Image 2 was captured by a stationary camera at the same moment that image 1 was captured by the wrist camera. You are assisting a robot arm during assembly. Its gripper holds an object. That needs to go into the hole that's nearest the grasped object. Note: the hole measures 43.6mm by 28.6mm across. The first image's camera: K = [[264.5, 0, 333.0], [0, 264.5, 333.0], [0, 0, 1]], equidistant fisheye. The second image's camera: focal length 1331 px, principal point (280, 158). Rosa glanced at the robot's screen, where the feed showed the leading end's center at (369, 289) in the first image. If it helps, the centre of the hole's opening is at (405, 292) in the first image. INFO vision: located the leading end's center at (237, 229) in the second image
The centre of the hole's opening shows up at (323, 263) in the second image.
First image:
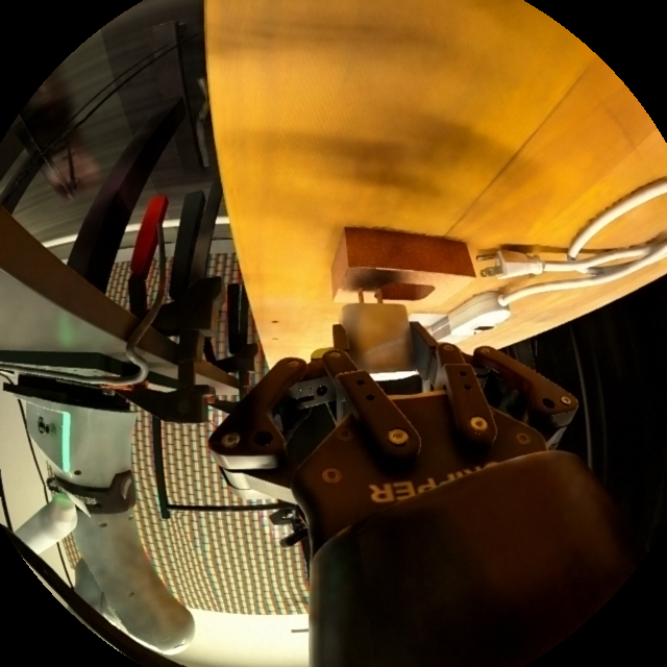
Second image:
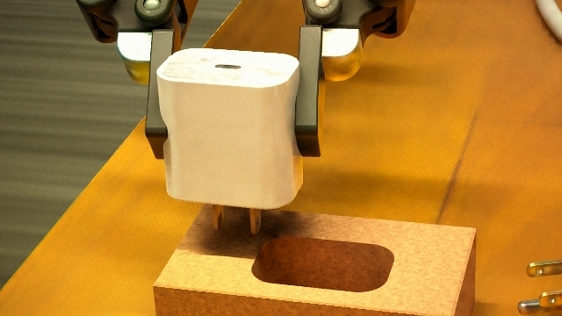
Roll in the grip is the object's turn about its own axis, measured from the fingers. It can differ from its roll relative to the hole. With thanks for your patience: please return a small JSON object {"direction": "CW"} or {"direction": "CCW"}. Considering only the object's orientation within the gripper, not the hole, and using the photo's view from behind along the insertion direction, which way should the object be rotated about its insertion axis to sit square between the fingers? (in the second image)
{"direction": "CCW"}

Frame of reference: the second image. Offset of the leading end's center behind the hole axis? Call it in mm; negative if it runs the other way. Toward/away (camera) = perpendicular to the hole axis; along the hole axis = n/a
+18.0

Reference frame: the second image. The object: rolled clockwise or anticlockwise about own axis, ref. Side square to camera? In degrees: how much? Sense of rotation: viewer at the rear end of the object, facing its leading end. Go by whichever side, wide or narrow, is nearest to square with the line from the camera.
Clockwise, 19°

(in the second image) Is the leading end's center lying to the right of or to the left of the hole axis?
Left

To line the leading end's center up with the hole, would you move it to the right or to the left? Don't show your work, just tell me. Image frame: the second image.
Right

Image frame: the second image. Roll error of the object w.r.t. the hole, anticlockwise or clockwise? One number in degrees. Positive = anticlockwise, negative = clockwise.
-1

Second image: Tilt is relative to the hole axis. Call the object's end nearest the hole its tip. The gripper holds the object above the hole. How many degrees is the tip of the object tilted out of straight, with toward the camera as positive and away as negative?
+2°

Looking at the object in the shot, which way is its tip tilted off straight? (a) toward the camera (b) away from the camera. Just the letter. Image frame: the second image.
a
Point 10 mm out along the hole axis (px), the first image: (407, 305)
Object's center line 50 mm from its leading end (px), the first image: (378, 364)
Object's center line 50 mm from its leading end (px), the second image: (229, 89)
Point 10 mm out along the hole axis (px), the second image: (322, 236)
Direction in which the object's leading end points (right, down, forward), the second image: [0.04, 0.90, 0.44]
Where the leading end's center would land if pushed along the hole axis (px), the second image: (238, 238)
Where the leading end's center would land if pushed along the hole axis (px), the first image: (368, 284)
